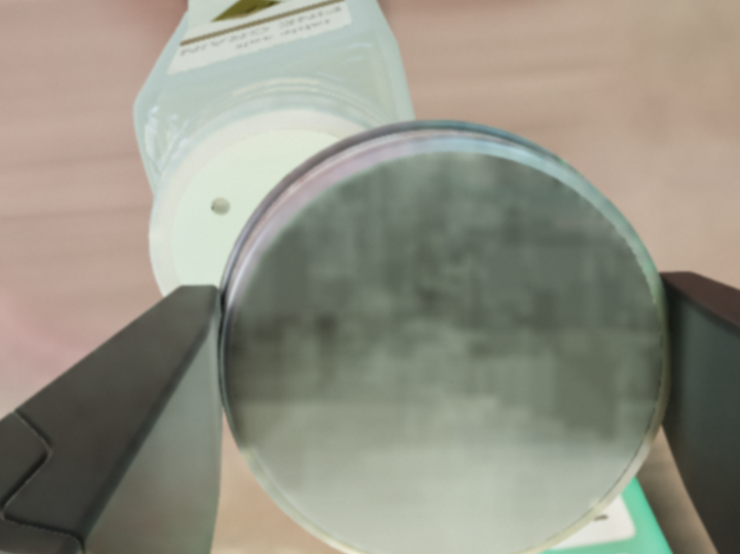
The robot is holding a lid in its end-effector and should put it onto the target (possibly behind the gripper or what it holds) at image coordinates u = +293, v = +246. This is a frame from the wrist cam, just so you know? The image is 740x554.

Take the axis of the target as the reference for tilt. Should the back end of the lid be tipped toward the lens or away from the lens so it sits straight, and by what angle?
Away from the lens, 12.1°
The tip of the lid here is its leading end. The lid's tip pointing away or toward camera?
away
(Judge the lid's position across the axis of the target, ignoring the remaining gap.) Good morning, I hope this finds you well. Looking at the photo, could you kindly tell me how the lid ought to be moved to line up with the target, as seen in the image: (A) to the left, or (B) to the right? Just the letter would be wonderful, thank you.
A
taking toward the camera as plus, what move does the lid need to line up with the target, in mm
-1.8 mm
